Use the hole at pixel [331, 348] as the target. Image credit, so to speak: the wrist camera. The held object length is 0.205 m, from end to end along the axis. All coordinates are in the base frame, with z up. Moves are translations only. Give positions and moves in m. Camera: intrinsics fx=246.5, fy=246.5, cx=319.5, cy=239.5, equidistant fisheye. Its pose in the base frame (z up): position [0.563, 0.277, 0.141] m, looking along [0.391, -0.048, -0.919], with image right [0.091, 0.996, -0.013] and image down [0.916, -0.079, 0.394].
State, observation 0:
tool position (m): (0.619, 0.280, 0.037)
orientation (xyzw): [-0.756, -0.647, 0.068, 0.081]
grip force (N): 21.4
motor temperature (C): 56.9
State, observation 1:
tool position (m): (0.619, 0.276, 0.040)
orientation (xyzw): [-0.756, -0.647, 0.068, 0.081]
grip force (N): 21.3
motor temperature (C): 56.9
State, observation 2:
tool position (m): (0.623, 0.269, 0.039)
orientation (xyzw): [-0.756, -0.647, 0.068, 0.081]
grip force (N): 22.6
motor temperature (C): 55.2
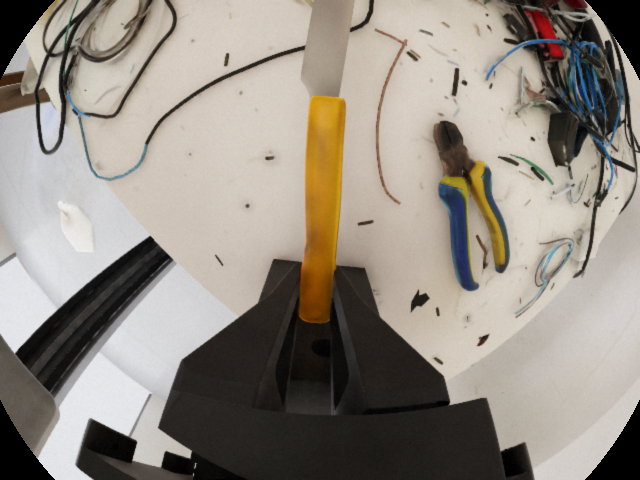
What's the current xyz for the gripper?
(0.623, 0.269, 0.039)
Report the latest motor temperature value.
55.2 C
